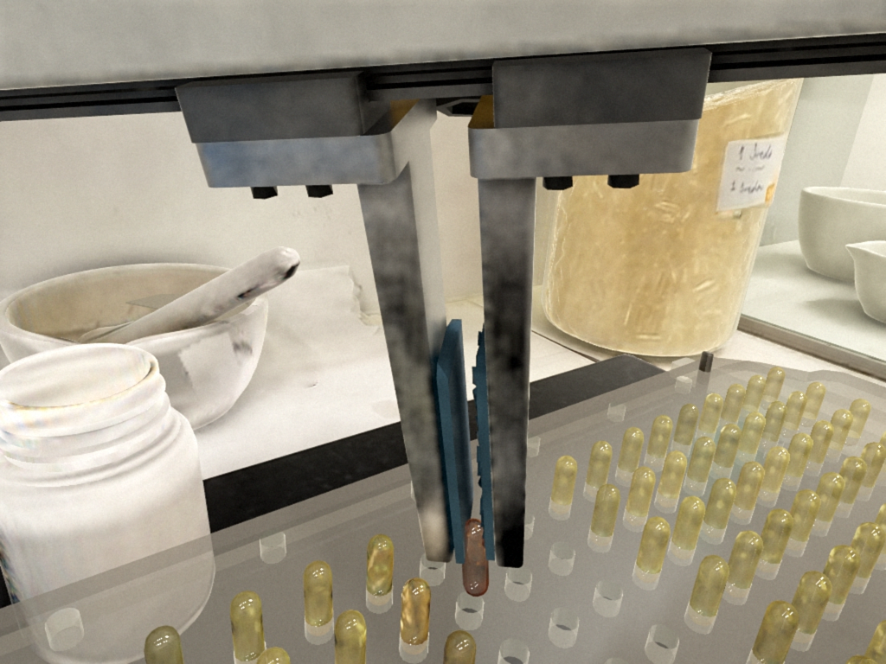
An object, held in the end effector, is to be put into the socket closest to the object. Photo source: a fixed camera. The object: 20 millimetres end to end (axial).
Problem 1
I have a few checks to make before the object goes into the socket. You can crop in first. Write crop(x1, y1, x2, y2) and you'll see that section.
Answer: crop(410, 510, 550, 650)
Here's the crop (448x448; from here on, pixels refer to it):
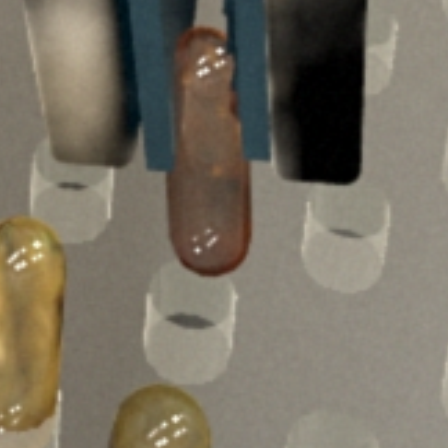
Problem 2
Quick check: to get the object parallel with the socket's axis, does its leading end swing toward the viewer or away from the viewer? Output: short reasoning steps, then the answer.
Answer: If it were straight, the object would be seen about 44° from end-on
It's seen about 50° from end-on
Its upper end leans 50 - 44 = 6° away from the viewer, so its leading end points toward the viewer
Answer: Away
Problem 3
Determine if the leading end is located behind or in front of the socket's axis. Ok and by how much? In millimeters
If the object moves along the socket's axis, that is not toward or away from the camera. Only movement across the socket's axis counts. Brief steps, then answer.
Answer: Leading end at (212, 267), socket at (192, 293)
Gap along the axis ≈ 1.8 mm
Pushed straight in, it lands at (210, 285)
Its miss has a component of 9.9 px away from the viewer
Scale that way ≈ 11.0 px/mm
Offset = 9.9 / 11.0 = 0.9 mm
Answer: Behind, 0.9 mm
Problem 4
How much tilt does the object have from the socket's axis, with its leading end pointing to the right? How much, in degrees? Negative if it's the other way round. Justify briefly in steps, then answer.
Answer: Leading end at (212, 267)
10 mm back along its center line: (207, 149)
If it were straight, that would be at (223, 161)
The difference has a component of 16.9 px to the left
At about 14.16 px/mm, that's 16.9 / 14.16 = 1.2 mm
Its upper end leans asin(1.2 / 10) = 7° that way, so its leading end points to the right
Answer: 7
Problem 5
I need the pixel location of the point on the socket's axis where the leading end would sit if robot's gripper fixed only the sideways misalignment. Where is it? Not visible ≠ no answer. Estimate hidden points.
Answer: (194, 274)
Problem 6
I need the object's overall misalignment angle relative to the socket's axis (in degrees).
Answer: 9°
